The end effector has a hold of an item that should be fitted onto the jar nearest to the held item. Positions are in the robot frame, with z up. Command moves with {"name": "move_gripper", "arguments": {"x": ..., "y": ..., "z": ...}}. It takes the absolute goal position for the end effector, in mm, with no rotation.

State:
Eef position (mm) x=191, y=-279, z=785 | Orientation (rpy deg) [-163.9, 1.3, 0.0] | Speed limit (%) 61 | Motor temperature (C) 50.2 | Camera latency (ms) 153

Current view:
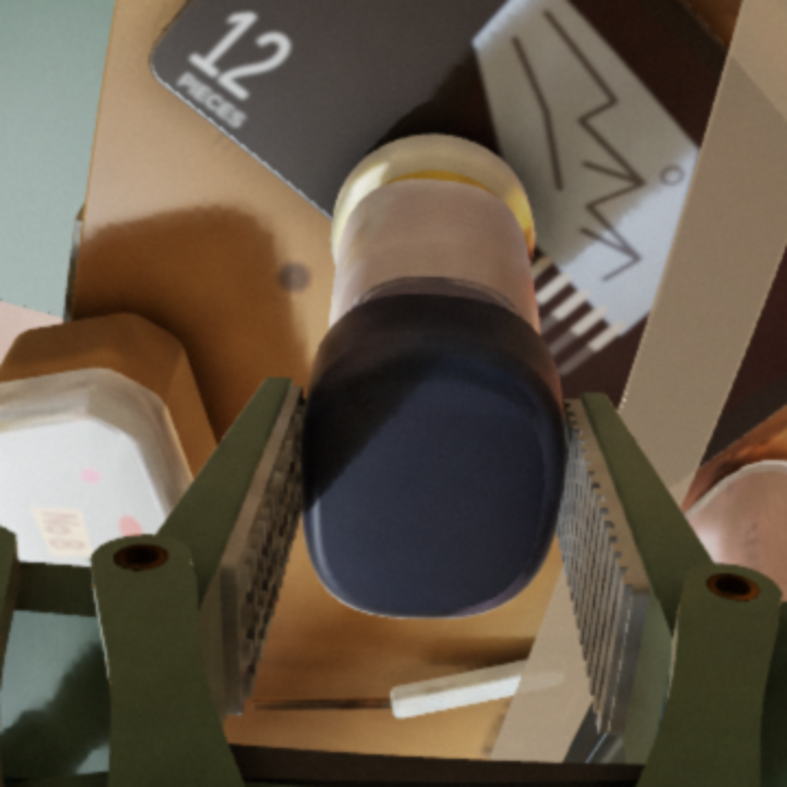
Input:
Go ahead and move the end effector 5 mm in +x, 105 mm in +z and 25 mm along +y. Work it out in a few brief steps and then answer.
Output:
Now at x=191, y=-279, z=785
Move by x=5, y=25, z=105
x: 191 + 5 = 196
y: -279 + 25 = -254
z: 785 + 105 = 890
Final answer: {"name": "move_gripper", "arguments": {"x": 196, "y": -254, "z": 890}}
